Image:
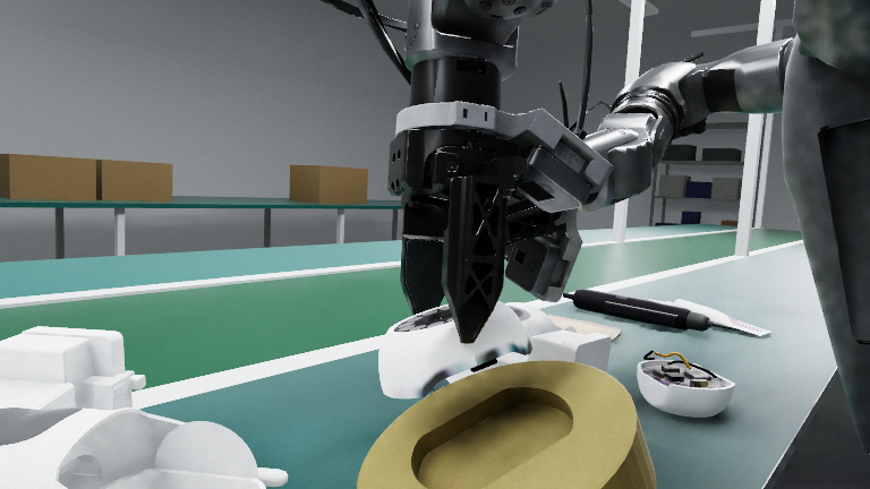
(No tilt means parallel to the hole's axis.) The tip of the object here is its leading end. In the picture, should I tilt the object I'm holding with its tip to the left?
No

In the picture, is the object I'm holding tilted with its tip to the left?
Yes

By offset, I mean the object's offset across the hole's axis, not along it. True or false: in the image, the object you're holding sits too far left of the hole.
True

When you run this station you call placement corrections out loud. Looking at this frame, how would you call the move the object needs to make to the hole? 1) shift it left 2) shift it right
2

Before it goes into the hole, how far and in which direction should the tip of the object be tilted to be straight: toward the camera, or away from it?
10° away from the camera

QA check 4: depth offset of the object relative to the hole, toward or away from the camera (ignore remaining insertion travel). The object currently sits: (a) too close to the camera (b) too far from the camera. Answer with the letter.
b

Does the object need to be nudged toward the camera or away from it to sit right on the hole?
Toward it

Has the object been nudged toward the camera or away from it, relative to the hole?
Away from it
